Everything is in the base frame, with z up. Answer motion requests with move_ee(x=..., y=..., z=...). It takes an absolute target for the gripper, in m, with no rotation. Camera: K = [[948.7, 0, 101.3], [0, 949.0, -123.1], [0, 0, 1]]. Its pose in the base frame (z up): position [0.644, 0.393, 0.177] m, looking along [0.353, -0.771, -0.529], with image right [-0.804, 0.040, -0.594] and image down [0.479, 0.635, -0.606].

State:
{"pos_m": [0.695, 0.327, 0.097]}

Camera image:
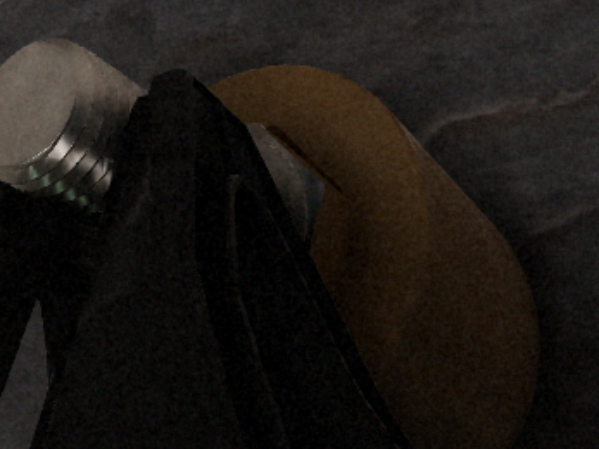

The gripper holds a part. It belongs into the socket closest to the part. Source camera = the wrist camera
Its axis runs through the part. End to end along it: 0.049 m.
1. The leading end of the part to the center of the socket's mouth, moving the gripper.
move_ee(x=0.698, y=0.323, z=0.096)
